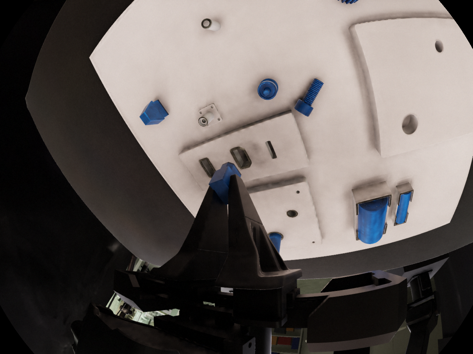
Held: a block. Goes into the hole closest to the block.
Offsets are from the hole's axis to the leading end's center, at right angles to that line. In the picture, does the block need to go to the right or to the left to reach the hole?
It needs to go to the right.
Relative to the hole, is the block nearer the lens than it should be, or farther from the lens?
Nearer
